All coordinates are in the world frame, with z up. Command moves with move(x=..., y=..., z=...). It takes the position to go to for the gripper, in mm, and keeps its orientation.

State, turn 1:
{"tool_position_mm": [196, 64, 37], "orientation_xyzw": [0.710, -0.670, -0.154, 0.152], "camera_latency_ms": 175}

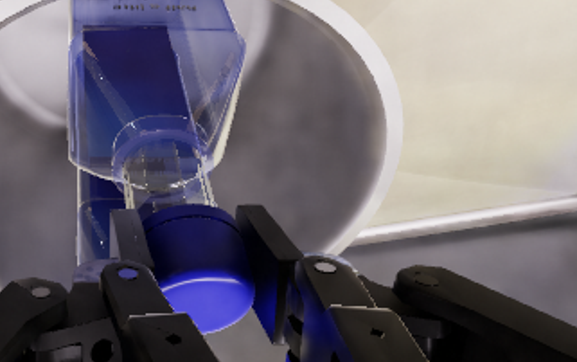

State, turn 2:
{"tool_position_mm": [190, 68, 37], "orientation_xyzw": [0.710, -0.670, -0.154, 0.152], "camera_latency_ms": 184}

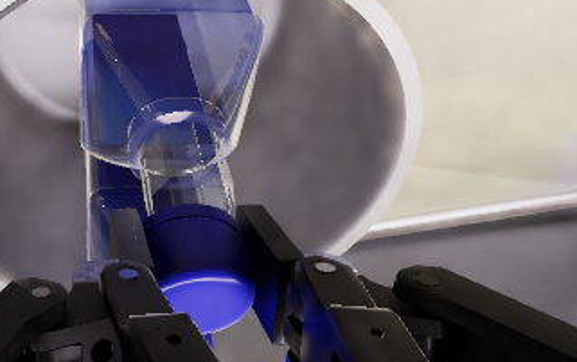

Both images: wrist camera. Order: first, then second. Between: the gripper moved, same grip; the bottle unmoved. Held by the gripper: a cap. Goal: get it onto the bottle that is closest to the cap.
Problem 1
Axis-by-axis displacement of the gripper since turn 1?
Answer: [-6, 4, 0]
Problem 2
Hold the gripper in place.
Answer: move(x=190, y=68, z=37)
